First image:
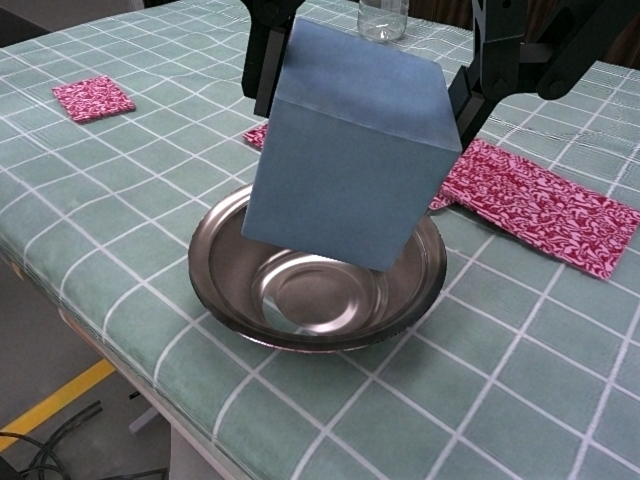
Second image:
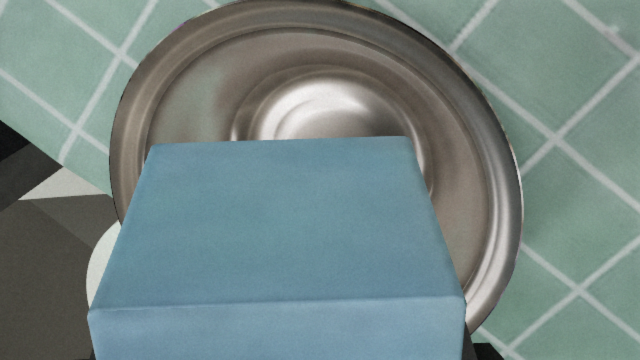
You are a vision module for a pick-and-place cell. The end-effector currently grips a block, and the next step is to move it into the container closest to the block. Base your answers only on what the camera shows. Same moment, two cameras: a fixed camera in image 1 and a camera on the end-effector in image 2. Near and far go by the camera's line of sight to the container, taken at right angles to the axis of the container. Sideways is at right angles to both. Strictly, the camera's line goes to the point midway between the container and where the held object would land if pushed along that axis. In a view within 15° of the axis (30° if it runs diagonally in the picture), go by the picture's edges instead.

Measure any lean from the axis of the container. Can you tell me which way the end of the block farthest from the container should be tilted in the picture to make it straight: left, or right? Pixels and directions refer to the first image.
Left

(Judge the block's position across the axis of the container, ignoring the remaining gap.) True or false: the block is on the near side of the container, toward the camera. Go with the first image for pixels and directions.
False

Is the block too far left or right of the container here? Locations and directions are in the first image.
right

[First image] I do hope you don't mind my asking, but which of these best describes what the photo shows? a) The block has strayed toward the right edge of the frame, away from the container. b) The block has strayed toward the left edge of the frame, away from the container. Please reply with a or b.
a

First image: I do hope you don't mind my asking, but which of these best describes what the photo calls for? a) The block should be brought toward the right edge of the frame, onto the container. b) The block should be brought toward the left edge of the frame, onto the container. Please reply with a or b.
b

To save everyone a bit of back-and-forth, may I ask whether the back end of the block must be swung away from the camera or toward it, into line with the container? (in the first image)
Away

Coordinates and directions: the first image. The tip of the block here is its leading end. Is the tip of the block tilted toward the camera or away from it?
away
